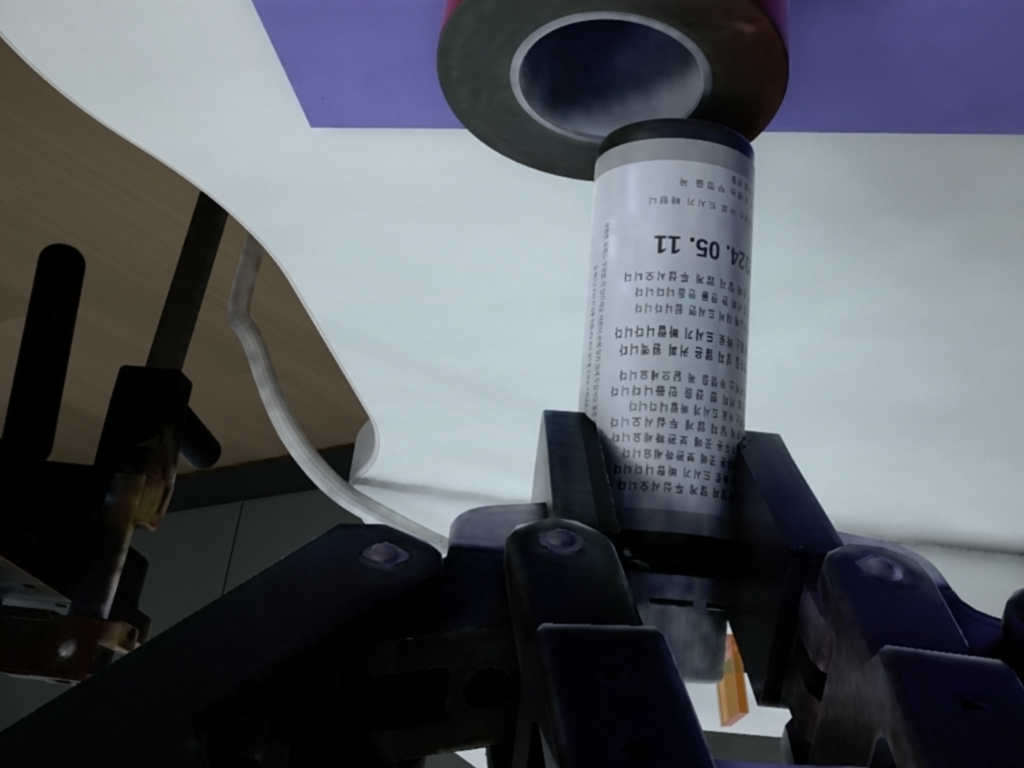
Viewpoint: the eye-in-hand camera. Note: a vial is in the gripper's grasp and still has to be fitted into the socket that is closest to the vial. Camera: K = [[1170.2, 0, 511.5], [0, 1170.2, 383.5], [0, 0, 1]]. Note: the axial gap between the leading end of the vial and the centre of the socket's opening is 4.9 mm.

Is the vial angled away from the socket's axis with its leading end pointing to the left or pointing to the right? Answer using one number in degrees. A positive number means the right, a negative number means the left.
-1

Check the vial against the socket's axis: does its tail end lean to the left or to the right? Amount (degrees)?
Right, 1 deg

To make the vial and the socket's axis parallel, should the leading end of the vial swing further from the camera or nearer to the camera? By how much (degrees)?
Further, 13 deg

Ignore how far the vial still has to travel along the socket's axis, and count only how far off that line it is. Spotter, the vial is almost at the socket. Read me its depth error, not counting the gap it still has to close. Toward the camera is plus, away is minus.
-7.8 mm

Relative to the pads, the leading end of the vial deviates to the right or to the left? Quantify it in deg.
0 deg

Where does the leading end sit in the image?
x=675, y=147

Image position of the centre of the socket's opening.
x=610, y=83

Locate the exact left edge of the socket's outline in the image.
x=519, y=79

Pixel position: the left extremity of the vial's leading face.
x=598, y=143

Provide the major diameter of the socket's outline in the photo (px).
181 px

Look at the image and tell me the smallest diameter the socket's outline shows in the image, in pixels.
119 px

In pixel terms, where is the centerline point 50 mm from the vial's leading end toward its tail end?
x=657, y=475

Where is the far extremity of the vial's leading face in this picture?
x=671, y=176

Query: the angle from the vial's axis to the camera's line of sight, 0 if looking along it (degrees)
67 deg

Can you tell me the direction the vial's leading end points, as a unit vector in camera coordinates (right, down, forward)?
[0.08, -0.98, 0.20]

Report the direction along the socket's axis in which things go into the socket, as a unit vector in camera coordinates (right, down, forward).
[0.11, -0.90, 0.41]

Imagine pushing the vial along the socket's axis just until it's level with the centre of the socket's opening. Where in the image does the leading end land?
x=677, y=120

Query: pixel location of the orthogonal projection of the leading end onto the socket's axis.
x=607, y=110
